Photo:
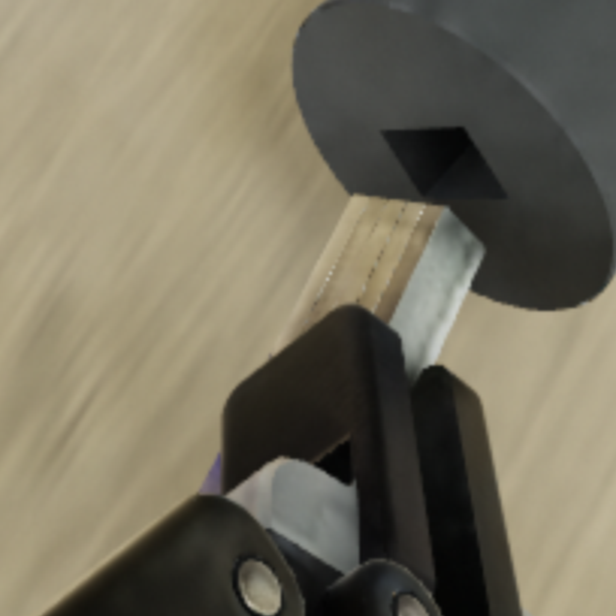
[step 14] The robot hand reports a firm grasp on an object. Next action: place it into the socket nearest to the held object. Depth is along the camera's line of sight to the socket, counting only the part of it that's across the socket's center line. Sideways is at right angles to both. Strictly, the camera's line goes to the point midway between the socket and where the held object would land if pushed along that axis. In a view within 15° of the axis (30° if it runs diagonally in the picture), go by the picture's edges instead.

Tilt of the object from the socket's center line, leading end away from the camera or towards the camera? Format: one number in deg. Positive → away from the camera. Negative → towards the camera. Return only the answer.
-5.4

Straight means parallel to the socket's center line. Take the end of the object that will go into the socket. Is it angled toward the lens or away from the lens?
Toward the lens

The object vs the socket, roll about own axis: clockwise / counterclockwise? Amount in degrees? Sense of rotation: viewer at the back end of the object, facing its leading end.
clockwise, 10.8 degrees

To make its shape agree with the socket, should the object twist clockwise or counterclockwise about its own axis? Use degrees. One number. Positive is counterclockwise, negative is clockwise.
10.8

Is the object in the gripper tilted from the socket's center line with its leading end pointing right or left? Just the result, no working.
left

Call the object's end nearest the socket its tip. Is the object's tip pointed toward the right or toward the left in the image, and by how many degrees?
Toward the left, 14.8°

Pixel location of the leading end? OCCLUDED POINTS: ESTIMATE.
(419, 219)

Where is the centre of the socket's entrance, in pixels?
(442, 163)

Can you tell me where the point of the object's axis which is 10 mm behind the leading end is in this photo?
(386, 288)

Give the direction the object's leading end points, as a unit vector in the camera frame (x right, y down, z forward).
[0.40, -0.76, 0.51]

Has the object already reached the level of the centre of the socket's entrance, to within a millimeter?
no

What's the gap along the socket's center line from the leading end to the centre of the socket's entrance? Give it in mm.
8.3 mm

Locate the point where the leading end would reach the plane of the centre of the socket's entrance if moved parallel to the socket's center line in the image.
(457, 176)

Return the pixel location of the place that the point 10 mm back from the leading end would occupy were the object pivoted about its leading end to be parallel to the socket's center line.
(371, 273)
